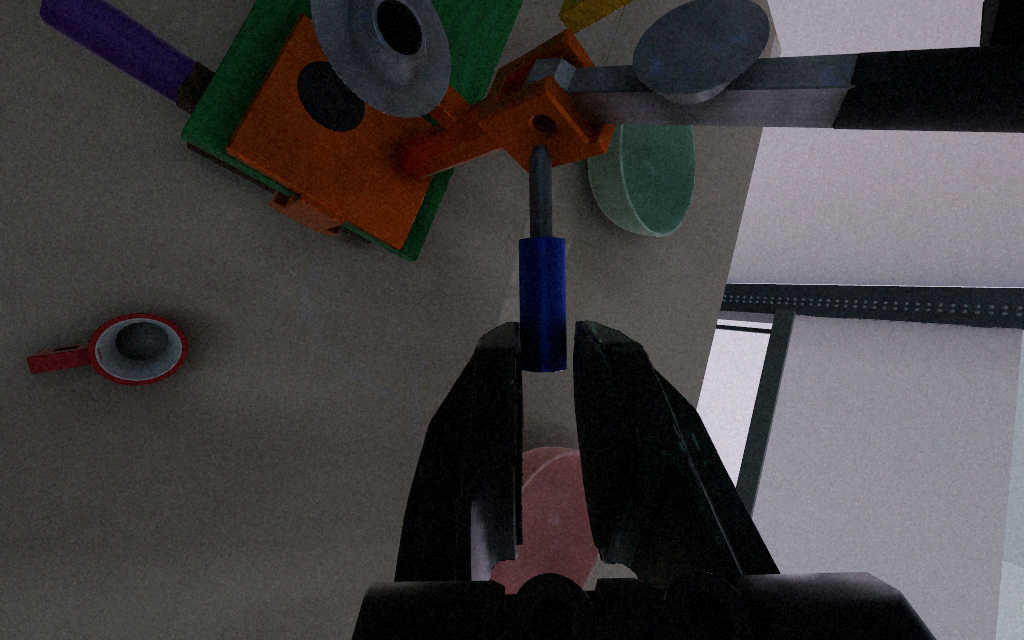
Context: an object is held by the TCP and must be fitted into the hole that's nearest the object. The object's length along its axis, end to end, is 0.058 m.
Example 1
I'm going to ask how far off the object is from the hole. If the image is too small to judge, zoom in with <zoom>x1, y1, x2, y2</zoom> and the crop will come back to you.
<zoom>390, 70, 580, 260</zoom>
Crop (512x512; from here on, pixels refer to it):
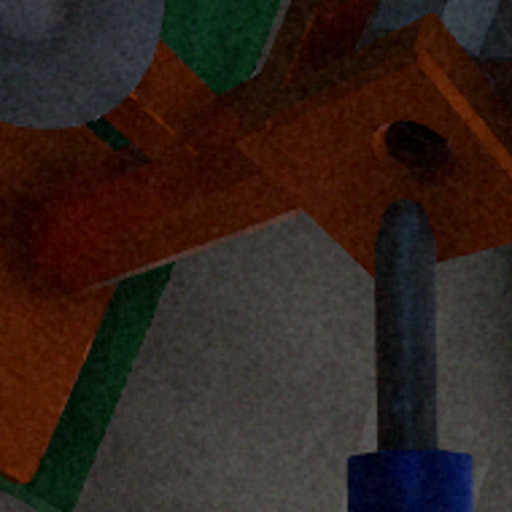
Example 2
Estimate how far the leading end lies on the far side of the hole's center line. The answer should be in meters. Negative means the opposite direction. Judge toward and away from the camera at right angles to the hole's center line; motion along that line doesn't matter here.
0.0036
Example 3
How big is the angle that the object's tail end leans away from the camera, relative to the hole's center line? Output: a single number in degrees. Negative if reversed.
10
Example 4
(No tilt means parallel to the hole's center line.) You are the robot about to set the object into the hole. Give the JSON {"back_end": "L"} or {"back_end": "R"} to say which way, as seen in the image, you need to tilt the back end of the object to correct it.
{"back_end": "L"}
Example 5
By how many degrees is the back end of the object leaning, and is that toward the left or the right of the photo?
22°, toward the right.
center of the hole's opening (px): (414, 152)
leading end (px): (404, 205)
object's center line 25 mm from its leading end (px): (408, 465)
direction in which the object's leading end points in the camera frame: [-0.02, -1.00, -0.04]
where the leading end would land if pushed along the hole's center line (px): (414, 179)
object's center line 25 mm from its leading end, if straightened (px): (316, 434)
